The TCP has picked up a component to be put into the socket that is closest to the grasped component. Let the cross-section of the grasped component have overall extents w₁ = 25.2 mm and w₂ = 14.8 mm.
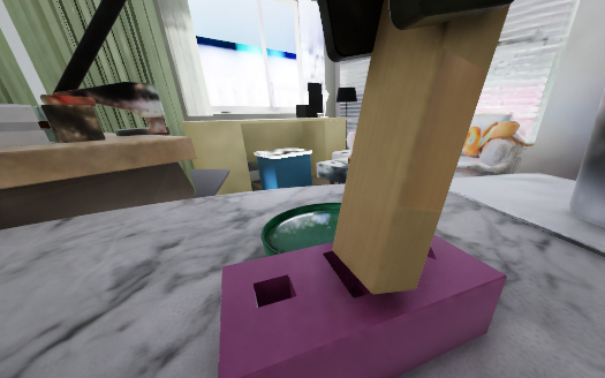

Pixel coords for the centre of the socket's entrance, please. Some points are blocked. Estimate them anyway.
[356, 266]

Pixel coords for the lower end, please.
[369, 268]

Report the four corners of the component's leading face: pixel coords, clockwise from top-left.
[331, 250], [367, 250], [416, 290], [371, 295]

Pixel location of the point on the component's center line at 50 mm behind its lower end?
[417, 84]

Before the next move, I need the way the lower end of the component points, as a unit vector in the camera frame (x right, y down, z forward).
[-0.19, 0.94, 0.28]

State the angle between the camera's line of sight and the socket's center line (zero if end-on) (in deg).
54 deg

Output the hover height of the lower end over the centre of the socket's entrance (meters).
0.0054 m

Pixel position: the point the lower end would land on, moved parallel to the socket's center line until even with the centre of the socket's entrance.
[368, 282]

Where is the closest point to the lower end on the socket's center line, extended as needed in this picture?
[357, 253]

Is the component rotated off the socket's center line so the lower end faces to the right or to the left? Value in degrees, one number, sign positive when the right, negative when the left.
-11

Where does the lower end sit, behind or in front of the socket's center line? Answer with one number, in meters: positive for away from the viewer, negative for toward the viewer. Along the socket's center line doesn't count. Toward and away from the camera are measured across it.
-0.0079

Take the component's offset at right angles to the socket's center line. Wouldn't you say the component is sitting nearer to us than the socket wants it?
Yes

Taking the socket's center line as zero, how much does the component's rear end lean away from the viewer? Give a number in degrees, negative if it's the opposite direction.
10

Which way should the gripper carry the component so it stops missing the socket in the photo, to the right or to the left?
It should carry it to the left.

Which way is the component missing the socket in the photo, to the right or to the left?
It's missing it to the right.
